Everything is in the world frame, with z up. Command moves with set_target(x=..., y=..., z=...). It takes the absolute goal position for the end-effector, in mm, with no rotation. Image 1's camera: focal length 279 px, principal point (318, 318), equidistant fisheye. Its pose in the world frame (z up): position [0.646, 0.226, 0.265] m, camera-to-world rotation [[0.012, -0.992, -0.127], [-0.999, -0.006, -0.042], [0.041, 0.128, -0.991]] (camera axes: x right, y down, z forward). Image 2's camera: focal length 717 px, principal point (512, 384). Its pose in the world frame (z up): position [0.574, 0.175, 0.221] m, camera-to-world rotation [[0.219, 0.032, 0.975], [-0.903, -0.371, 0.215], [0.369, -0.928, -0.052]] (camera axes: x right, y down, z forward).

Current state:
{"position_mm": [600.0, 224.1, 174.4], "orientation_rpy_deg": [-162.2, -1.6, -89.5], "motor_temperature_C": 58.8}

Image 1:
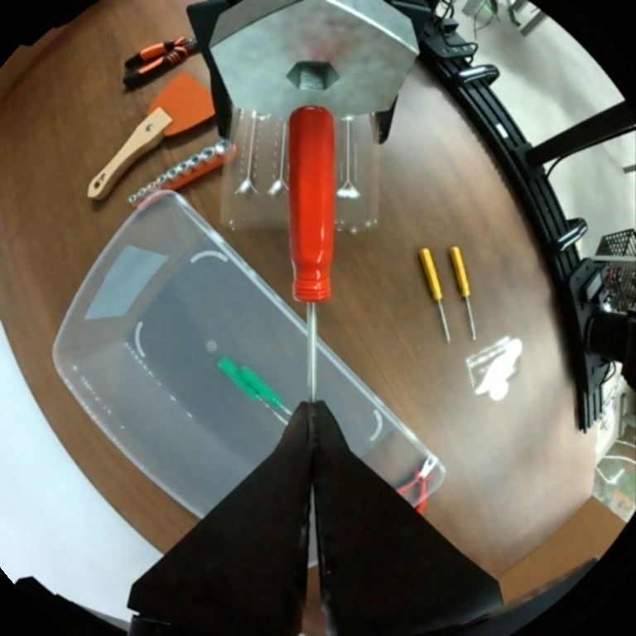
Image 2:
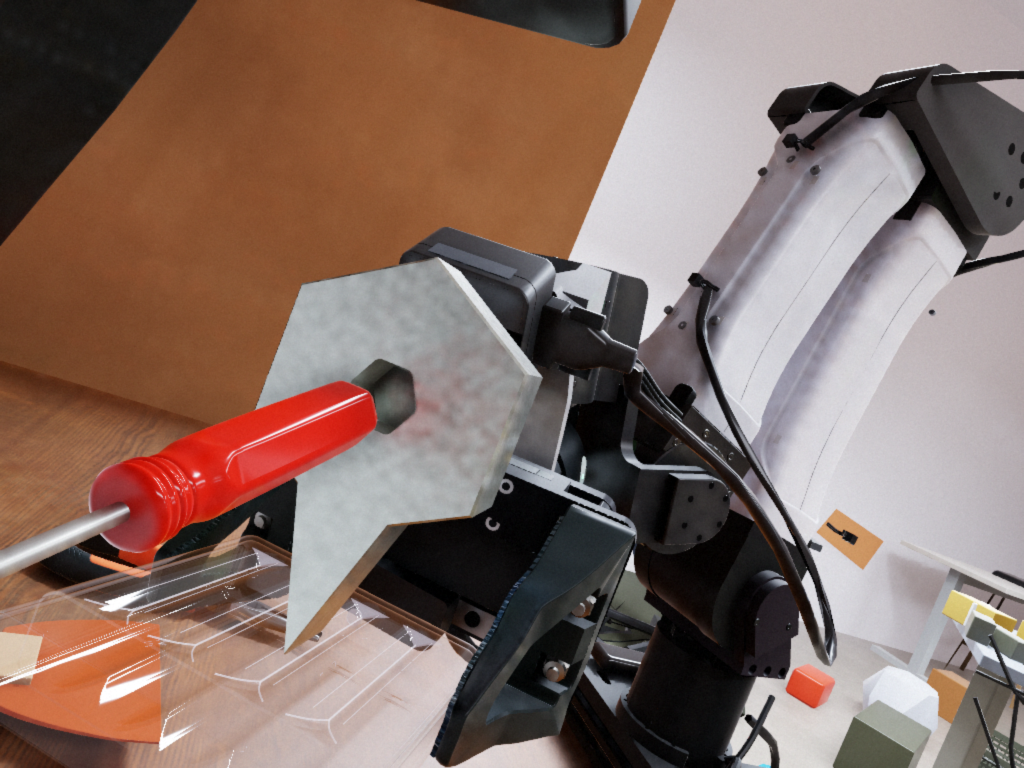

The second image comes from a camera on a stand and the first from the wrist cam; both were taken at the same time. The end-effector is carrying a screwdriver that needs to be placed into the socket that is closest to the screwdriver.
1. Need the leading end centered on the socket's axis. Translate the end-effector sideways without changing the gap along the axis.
set_target(x=600.0, y=224.0, z=177.2)
